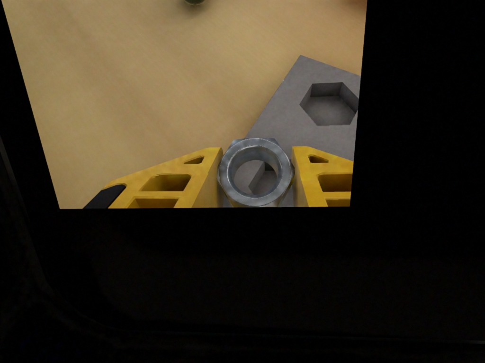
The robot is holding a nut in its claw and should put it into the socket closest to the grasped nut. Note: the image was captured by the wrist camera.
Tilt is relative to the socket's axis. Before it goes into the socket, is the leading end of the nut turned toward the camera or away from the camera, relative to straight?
away

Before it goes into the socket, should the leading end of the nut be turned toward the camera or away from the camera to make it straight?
toward

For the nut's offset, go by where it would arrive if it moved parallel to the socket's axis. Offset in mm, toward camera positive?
7.9 mm

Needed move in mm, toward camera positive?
-7.9 mm

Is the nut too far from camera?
No

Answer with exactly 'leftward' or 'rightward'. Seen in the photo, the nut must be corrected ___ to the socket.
rightward
